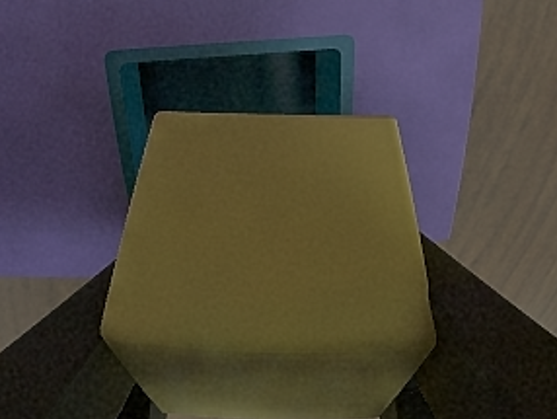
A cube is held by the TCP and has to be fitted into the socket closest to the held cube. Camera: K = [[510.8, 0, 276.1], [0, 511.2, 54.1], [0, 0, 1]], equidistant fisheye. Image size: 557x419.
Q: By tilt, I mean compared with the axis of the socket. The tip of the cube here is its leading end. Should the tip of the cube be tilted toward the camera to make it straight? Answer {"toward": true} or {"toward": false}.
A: {"toward": false}
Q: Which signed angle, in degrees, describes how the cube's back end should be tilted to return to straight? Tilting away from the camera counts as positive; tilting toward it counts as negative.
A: -16.7°
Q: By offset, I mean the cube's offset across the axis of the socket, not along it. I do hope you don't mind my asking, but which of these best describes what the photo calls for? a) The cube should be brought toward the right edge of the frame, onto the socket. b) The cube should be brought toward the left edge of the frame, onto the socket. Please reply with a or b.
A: b
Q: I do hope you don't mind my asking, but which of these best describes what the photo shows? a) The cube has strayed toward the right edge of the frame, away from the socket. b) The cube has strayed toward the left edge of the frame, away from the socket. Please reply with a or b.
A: a
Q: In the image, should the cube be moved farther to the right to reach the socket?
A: No
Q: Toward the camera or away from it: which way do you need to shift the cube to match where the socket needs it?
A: Toward
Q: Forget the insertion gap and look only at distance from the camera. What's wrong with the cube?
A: Too far from the camera.
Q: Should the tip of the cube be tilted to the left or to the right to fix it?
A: The tip should be tilted to the left.
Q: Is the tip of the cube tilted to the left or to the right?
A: The tip is tilted to the right.
